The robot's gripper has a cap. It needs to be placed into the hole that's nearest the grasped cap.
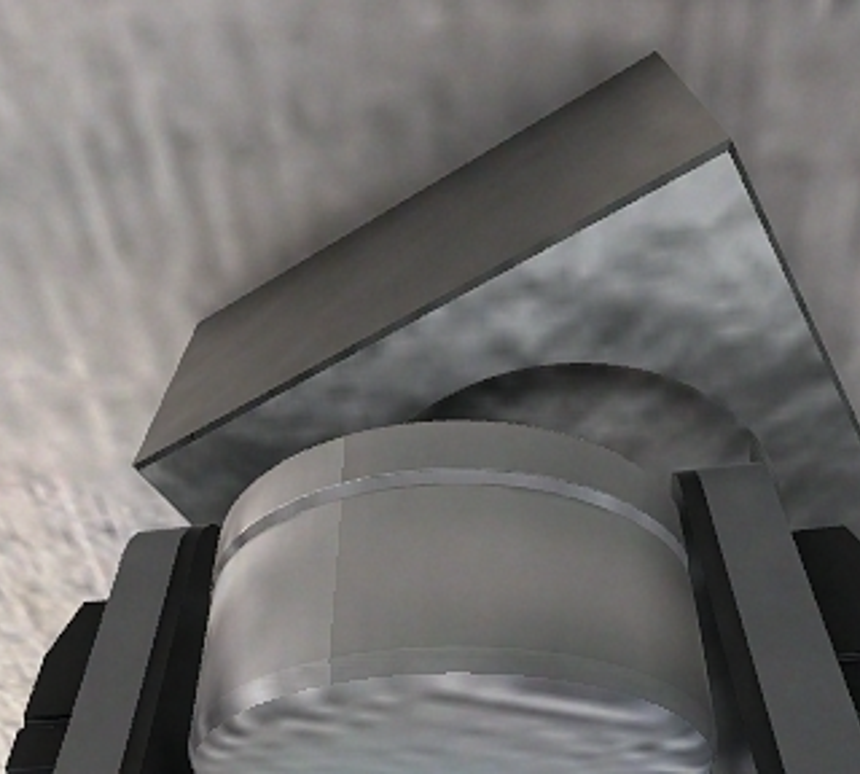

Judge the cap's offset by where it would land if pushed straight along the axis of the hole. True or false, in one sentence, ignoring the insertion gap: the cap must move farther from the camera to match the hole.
True, it must move farther from the camera.
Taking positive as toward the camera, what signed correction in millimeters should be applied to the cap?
-11.2 mm
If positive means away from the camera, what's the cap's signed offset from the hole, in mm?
-11.2 mm
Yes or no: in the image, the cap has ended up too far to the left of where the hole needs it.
Yes
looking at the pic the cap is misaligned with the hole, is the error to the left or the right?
to the left
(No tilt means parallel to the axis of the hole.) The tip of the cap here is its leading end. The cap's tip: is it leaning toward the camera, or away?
toward
